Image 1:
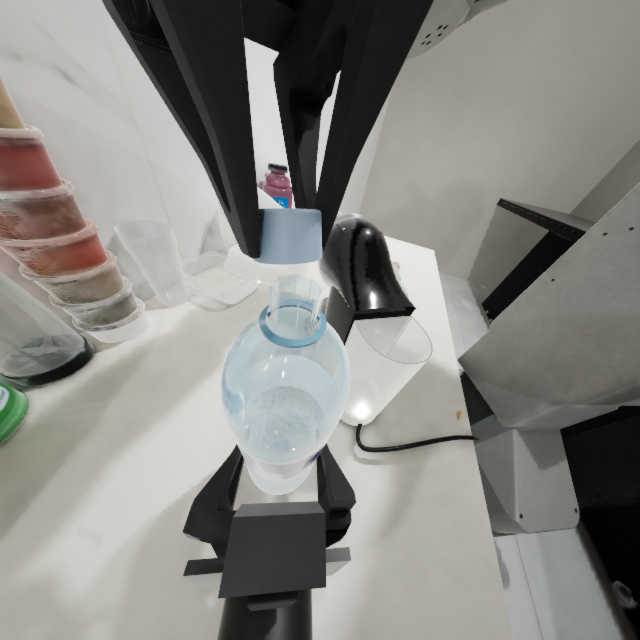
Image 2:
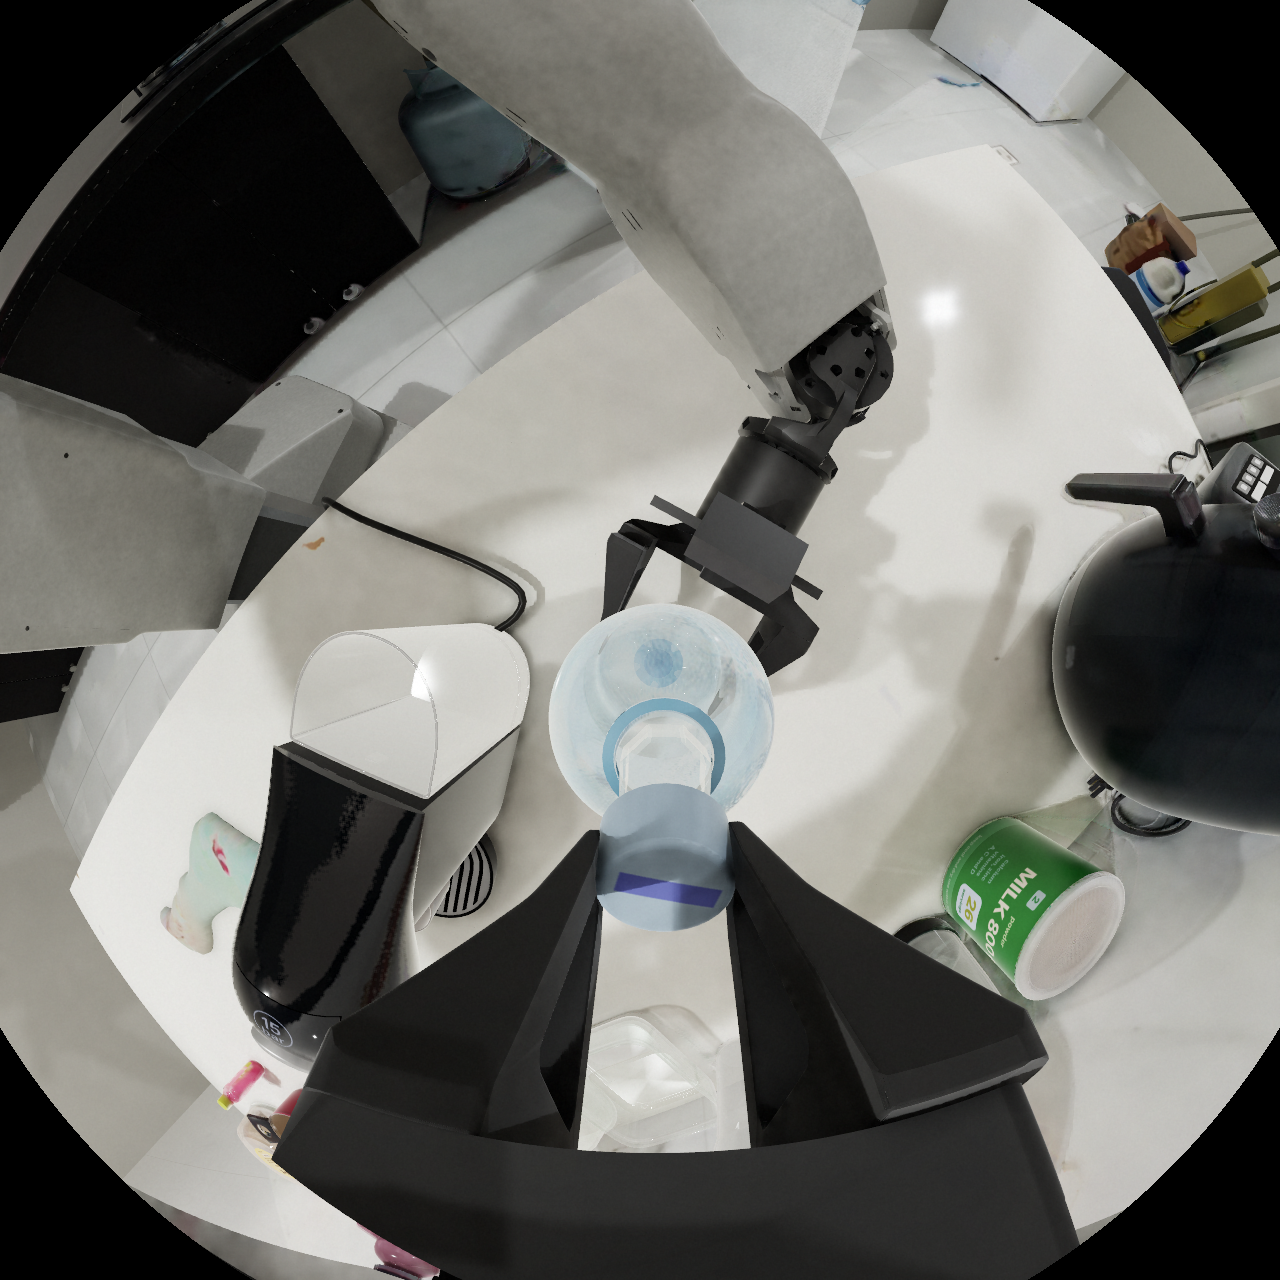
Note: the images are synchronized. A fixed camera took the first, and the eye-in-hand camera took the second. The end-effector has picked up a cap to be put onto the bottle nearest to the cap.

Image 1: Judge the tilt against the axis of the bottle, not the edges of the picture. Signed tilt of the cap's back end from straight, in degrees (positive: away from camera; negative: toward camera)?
+15.4°

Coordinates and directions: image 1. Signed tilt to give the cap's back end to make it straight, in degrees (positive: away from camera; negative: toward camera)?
-15.4°

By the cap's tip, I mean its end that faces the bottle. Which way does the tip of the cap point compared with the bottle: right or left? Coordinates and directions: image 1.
Right

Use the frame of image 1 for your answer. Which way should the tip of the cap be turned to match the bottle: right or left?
Left

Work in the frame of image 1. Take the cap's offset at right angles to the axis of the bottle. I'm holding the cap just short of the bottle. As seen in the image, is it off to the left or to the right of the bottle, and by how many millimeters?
To the left, 4.3 mm

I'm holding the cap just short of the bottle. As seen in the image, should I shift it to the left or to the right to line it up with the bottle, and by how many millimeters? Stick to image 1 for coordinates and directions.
To the right, 4.3 mm

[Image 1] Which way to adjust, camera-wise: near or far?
Near.
